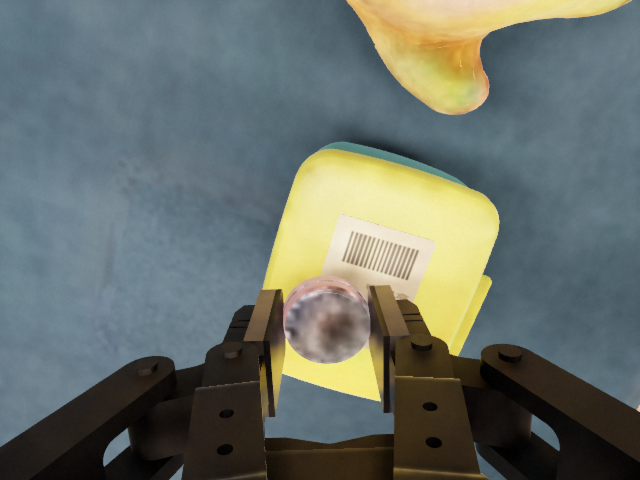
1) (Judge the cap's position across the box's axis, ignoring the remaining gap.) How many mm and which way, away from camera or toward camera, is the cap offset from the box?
1 mm away from the camera.
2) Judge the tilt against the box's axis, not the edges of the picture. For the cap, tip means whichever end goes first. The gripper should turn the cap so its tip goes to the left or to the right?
So the tip goes to the right.
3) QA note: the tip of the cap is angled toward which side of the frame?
Left
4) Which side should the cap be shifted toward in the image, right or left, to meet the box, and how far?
Right, 14 mm
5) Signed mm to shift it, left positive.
-14 mm
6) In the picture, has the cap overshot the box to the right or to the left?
It has overshot to the left.
